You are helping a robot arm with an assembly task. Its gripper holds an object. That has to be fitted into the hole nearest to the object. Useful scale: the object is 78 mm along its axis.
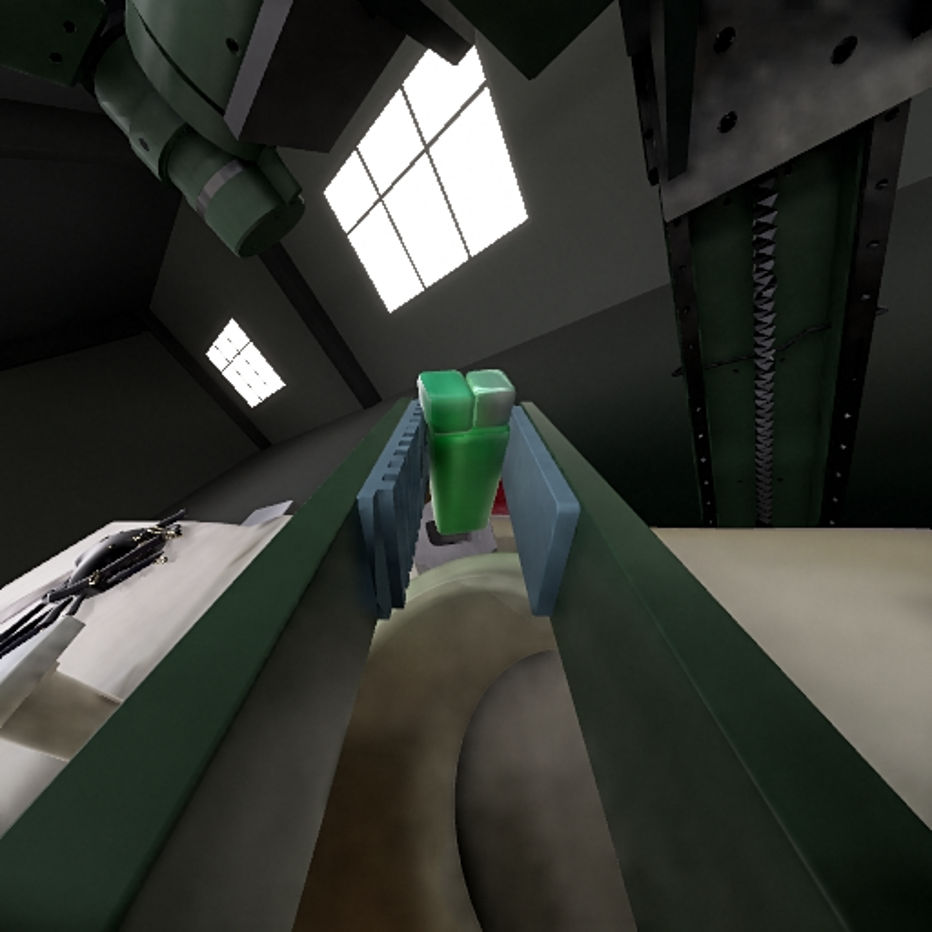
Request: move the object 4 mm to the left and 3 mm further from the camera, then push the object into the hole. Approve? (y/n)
Yes. It's already straight, so go ahead.
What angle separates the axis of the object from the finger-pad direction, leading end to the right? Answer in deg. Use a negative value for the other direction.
-1
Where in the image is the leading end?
(460, 523)
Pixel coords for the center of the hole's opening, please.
(452, 530)
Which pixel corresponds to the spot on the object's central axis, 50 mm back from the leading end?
(467, 456)
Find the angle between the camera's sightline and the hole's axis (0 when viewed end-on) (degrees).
21 degrees
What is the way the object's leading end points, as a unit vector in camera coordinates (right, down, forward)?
[-0.06, 0.56, 0.83]
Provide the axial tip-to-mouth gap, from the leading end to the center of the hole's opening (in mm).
15 mm
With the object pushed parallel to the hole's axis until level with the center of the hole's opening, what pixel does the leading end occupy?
(459, 536)
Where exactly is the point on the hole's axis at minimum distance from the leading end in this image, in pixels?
(452, 517)
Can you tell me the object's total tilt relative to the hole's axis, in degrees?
1 degree
